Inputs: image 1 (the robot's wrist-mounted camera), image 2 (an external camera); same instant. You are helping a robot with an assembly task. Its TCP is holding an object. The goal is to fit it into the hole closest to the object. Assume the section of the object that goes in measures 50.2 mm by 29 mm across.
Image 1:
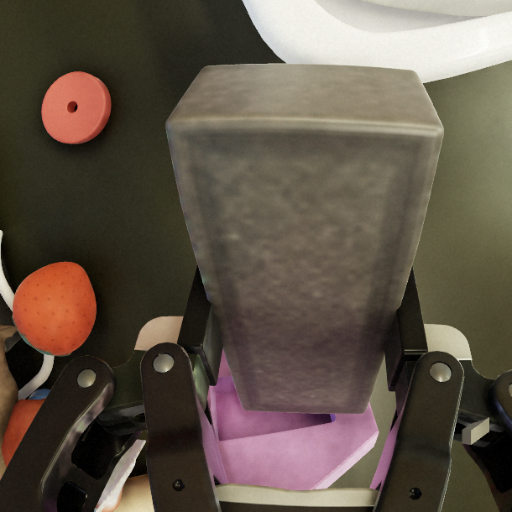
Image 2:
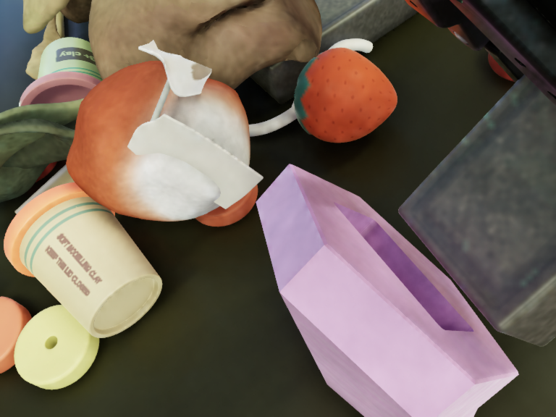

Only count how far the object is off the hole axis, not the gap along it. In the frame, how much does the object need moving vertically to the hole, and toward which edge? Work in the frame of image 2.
14.9 mm, toward the top edge

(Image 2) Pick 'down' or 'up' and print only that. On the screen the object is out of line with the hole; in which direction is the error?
down

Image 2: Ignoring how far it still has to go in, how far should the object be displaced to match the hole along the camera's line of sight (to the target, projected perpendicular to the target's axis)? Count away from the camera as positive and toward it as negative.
+5.5 mm

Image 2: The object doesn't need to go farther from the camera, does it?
Yes, it does.

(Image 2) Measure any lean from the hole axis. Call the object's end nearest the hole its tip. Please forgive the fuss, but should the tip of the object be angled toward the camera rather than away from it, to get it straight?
Yes
